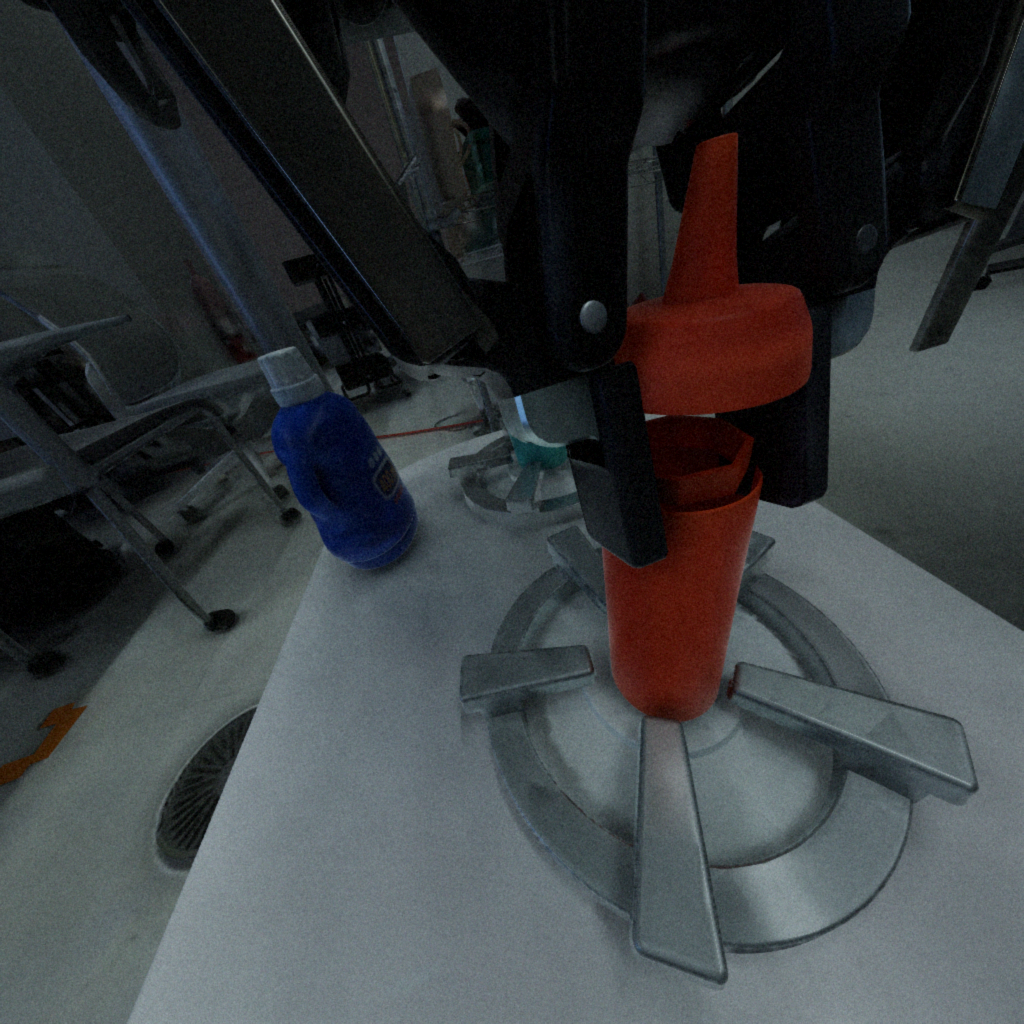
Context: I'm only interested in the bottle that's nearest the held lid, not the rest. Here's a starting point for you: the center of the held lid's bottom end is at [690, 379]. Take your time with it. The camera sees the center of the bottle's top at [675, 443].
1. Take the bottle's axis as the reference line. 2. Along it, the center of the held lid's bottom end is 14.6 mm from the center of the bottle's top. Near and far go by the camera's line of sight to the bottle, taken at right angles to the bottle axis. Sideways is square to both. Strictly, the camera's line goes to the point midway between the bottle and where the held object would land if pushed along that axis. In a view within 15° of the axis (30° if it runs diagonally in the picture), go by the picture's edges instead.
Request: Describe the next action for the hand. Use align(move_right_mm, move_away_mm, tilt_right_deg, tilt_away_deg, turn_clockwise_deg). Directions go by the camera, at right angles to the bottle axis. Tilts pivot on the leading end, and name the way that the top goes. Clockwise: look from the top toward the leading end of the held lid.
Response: align(-1.9, 1.9, -1, 0, 0)
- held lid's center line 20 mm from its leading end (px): [702, 250]
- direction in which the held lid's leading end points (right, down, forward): [0.20, 0.78, 0.59]
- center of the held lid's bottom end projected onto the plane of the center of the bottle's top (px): [684, 447]
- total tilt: 1 degree
